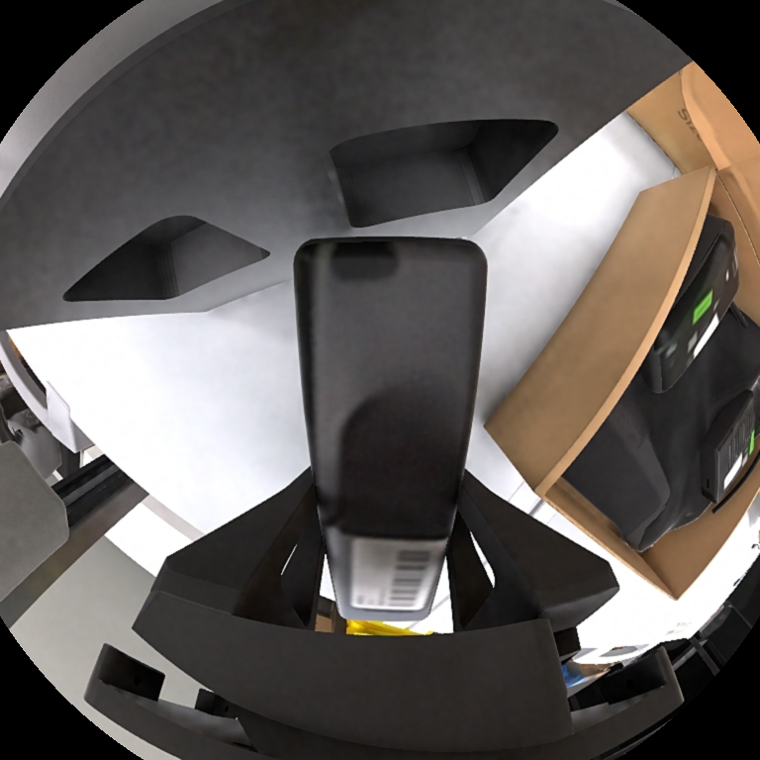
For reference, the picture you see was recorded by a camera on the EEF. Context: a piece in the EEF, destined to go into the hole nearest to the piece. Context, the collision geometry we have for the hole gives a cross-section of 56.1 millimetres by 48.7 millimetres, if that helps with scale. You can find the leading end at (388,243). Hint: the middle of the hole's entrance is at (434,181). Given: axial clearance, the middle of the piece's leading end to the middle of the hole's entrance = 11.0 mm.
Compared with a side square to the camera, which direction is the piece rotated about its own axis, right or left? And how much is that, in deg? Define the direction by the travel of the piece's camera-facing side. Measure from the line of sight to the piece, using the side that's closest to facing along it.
right, 0.1°
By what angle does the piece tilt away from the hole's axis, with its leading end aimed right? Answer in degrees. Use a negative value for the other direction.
15.1
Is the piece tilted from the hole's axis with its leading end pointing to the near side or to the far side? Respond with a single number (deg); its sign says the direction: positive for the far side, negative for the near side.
-6.7
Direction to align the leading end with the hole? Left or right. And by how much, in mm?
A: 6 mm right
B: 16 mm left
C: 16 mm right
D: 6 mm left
C
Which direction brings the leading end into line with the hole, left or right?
right
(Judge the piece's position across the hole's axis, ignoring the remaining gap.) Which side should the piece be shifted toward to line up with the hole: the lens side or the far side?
the lens side
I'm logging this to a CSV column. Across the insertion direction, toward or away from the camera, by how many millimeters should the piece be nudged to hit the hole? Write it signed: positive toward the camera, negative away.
10
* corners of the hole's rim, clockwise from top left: (315,148), (569,122), (488,204), (352,230)
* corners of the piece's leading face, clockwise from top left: (294,239), (485,238), (445,249), (333,250)
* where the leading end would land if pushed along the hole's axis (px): (379,208)
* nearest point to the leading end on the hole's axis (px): (446,220)
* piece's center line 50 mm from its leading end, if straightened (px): (429,409)
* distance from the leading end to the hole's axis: 19 mm
